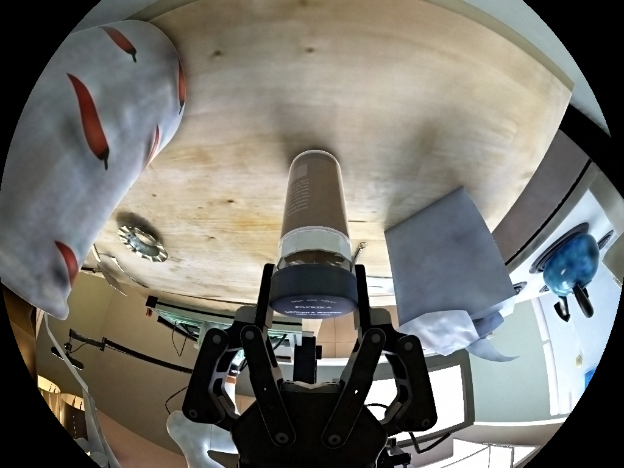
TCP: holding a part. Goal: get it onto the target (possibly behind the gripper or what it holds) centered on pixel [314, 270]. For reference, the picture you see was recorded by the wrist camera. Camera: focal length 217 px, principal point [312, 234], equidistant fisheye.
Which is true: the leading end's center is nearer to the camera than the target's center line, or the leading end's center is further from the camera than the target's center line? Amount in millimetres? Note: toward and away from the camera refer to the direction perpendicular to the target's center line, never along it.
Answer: Further, 5 mm
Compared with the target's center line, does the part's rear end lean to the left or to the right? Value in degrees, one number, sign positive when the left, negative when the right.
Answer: 0
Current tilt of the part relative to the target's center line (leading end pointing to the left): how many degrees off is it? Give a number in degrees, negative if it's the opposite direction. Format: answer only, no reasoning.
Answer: 0
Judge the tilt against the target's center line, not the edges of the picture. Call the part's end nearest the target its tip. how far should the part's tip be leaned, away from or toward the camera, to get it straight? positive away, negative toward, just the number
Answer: +2°
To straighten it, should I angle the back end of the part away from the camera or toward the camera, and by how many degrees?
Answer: Toward the camera, 2 degrees
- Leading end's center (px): [313, 283]
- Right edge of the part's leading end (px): [356, 283]
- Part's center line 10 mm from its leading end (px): [313, 299]
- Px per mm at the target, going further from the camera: 0.8
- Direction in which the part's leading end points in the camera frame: [0.02, -0.81, 0.59]
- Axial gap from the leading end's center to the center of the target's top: 7 mm
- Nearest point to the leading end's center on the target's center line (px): [314, 280]
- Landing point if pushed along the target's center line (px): [314, 273]
